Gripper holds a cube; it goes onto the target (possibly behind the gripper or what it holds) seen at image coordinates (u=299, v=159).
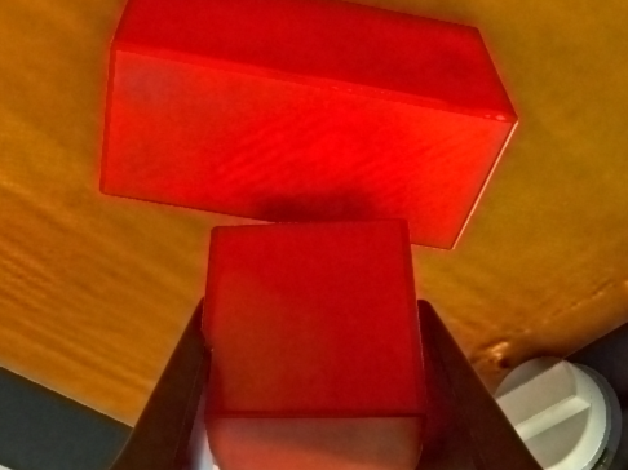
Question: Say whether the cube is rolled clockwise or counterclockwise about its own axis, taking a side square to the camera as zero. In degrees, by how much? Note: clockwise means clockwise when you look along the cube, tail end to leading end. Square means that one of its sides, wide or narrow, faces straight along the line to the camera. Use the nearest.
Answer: Counterclockwise, 3°

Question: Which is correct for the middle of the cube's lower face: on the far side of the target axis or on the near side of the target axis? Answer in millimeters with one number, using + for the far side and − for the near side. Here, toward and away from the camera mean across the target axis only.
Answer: 18.2

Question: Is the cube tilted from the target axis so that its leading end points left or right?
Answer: Right

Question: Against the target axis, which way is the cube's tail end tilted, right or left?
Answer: Left

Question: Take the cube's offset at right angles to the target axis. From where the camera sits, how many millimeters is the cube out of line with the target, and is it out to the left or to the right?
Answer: 1.5 mm, to the right

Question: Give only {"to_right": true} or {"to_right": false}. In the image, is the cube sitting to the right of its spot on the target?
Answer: {"to_right": true}

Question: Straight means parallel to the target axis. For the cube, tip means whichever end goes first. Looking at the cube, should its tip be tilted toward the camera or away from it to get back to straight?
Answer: away

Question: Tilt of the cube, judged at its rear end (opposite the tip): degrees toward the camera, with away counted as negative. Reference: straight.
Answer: -14°

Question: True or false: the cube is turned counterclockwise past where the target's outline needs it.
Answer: True

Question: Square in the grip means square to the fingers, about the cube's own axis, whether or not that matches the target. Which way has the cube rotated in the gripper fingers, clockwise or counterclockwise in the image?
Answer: Counterclockwise

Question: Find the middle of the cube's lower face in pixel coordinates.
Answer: (313, 269)

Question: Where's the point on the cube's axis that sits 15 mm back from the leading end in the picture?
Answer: (314, 355)

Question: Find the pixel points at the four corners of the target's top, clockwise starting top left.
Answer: (108, 40), (524, 118), (453, 255), (96, 197)

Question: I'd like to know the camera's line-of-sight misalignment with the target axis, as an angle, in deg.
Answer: 37°

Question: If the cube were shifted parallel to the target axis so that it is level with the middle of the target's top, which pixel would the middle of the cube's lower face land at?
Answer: (312, 244)

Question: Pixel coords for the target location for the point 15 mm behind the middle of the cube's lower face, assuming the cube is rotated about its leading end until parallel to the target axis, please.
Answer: (316, 342)

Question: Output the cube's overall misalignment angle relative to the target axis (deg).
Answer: 14°
